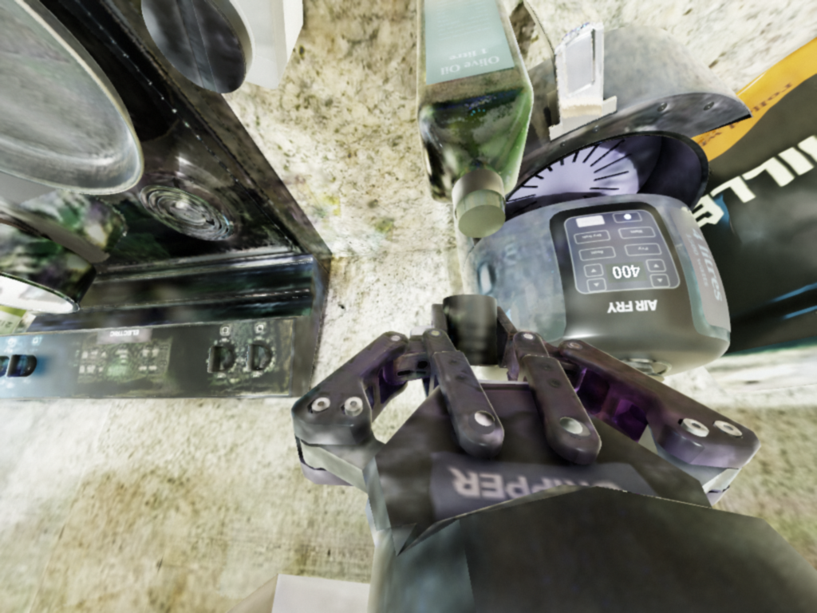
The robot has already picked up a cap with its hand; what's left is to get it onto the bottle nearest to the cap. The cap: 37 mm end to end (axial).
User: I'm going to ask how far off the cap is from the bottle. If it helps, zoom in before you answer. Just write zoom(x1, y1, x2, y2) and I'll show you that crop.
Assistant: zoom(320, 170, 600, 450)
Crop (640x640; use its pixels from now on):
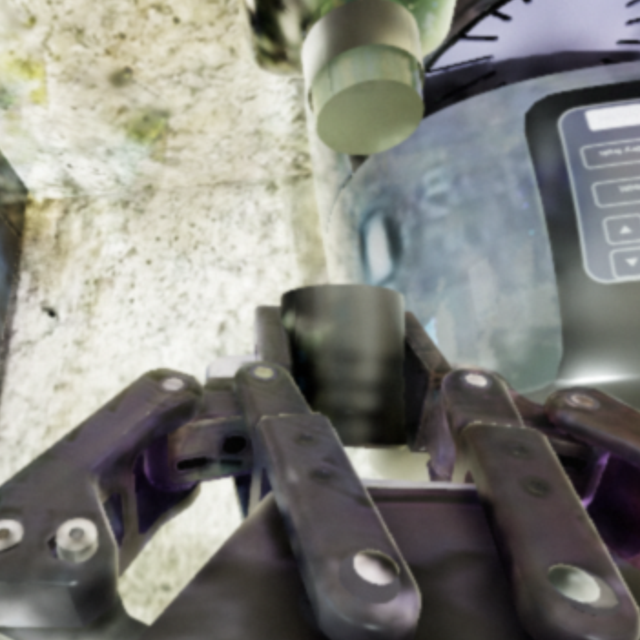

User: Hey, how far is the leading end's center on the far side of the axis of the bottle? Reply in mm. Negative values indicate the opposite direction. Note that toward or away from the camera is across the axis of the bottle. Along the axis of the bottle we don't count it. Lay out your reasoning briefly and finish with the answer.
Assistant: Leading end at (340, 298), bottle at (368, 120)
Gap along the axis ≈ 43.5 mm
Pushed straight on, it lands at (328, 164)
Its miss has a component of 36.9 px away from the camera
Scale that way ≈ 2.42 px/mm
Offset = 36.9 / 2.42 = 15.2 mm
Answer: 15.2

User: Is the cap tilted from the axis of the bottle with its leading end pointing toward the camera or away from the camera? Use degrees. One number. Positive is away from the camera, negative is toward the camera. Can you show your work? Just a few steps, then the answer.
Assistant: If it were straight, the cap would be seen about 63° from end-on
It's seen about 77° from end-on
Its rear end leans 77 - 63 = 14° away from the camera, so its leading end points toward the camera
Answer: -14

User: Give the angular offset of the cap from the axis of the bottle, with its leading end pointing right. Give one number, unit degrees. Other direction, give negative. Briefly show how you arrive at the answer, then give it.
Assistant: Leading end at (340, 298)
30 mm back along its center line: (340, 416)
If it were straight, that would be at (351, 411)
The difference has a component of 12.7 px left
At about 4.22 px/mm, that's 12.7 / 4.22 = 3.0 mm
Its rear end leans asin(3.0 / 30) = 6° that way, so its leading end points right
Answer: 6
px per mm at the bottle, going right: 4.0
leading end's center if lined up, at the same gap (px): (388, 263)
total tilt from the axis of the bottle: 15 degrees
